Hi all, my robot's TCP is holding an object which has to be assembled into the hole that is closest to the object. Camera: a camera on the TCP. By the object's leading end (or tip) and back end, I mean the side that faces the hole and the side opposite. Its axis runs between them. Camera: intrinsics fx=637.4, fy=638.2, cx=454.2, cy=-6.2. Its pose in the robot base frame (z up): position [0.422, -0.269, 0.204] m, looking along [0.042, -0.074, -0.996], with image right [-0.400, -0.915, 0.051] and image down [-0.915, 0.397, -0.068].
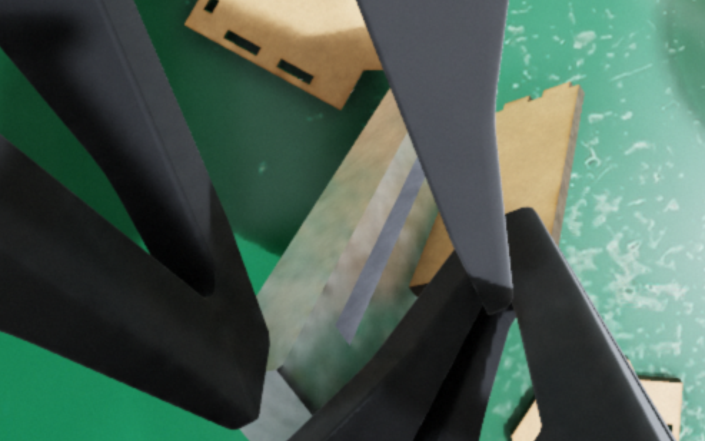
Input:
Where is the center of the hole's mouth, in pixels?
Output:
[401, 209]

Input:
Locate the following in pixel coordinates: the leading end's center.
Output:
[450, 195]

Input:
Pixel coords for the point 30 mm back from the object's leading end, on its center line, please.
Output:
[564, 162]

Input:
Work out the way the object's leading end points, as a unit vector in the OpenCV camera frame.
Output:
[-0.81, 0.37, 0.45]

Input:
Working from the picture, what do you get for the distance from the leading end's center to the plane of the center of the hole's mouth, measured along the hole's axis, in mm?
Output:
2.2 mm

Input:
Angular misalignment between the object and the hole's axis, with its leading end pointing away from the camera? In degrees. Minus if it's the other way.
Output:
3

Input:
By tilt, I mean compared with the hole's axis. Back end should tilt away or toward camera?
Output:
away

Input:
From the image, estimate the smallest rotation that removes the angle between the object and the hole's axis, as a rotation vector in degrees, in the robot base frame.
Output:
[3, -1, -1]

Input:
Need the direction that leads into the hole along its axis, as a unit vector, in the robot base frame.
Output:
[0.02, 0.88, -0.47]

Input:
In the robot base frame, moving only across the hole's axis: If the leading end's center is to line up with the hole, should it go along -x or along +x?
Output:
+x

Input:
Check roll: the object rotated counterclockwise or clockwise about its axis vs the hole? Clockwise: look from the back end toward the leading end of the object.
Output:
counterclockwise

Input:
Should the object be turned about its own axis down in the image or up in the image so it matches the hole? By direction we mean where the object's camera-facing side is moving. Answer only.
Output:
up

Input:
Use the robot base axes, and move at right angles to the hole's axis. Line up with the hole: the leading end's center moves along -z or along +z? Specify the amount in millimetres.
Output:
+z, 14.9 mm

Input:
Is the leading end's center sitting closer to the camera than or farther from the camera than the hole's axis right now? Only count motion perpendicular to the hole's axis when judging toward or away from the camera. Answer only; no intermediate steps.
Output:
farther

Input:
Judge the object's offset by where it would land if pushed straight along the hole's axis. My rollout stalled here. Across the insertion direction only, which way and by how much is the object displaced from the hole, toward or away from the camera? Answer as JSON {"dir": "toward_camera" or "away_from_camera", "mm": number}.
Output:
{"dir": "away_from_camera", "mm": 17.4}
